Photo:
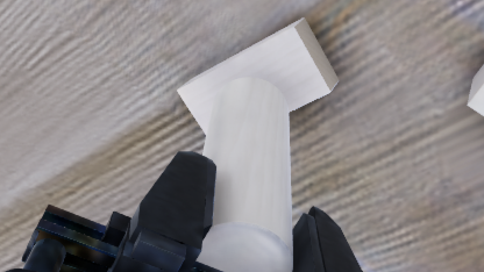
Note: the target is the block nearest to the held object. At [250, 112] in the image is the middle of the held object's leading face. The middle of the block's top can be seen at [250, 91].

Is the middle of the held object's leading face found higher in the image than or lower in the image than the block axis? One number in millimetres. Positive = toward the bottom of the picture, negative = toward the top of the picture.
3.0
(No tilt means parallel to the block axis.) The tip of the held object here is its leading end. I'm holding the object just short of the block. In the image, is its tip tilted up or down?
Up
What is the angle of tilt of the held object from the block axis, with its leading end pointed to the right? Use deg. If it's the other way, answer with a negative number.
-18.3
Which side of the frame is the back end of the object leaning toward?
Right
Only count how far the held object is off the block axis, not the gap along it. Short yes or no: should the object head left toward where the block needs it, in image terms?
Yes
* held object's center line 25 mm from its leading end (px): [247, 144]
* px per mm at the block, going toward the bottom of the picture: 2.3
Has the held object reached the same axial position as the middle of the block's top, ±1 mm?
no
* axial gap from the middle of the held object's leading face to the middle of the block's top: 14.5 mm
